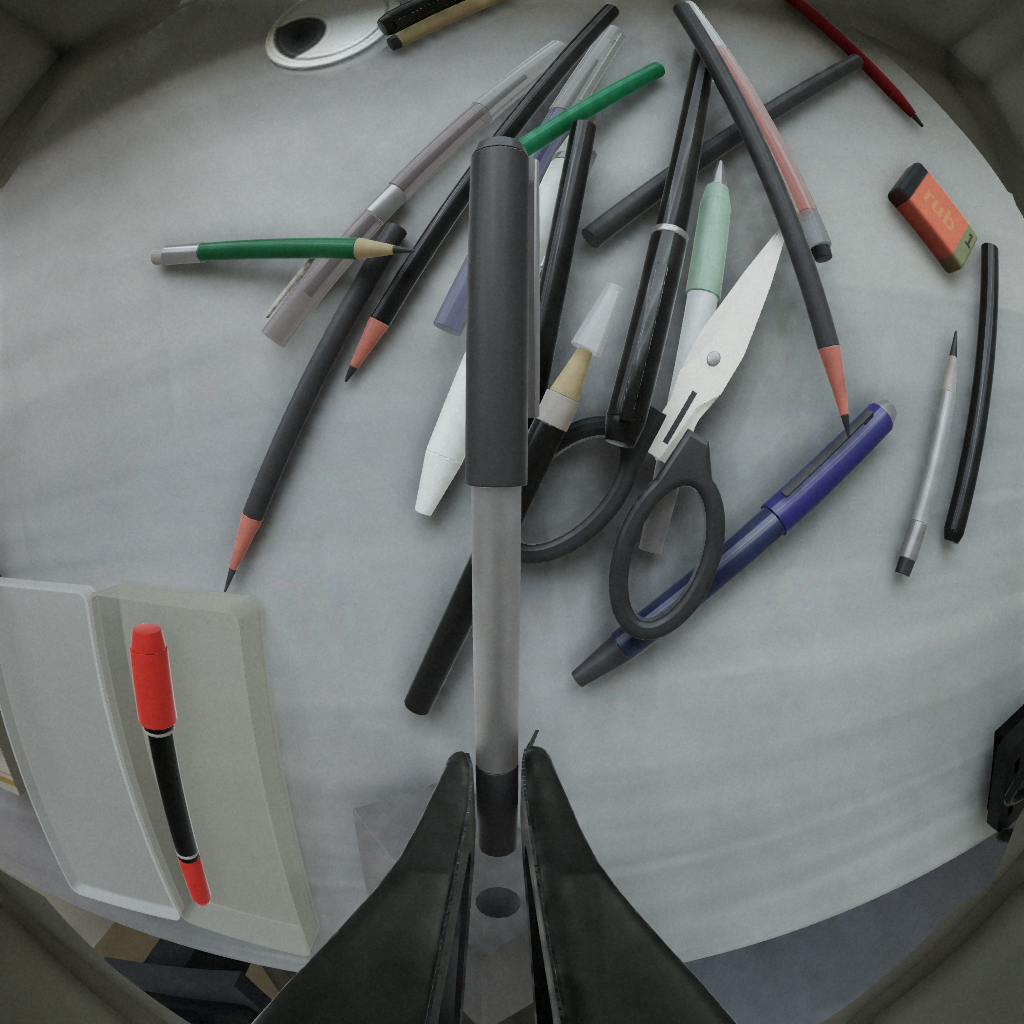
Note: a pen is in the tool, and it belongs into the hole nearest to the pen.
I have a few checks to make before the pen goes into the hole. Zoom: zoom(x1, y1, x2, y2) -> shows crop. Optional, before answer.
zoom(310, 700, 620, 1010)
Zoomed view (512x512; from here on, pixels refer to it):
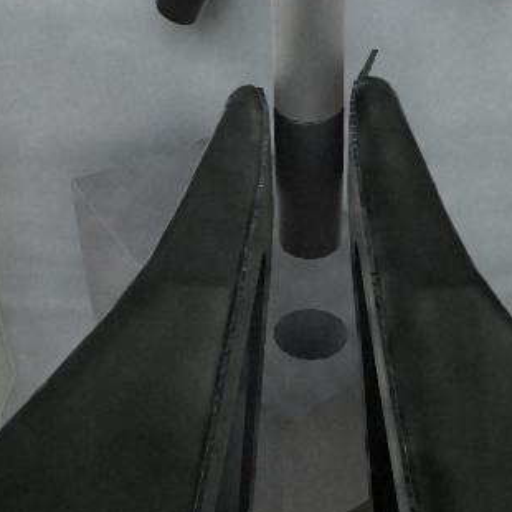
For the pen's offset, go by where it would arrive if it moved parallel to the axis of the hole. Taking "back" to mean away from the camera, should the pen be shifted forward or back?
back
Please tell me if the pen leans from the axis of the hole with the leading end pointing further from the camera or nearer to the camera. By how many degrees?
3 deg further
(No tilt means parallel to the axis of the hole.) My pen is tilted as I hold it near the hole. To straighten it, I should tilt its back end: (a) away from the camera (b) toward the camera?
a
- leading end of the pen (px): [310, 238]
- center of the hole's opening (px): [310, 333]
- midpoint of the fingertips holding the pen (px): [310, 111]
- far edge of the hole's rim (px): [311, 308]
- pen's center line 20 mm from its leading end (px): [309, 126]
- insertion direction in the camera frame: [-0.02, 1.00, 0.09]
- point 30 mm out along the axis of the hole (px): [312, 191]
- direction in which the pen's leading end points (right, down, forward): [-0.01, 0.99, 0.15]
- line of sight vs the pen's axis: 45 deg
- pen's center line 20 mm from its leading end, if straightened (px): [311, 121]
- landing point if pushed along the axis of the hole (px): [309, 352]
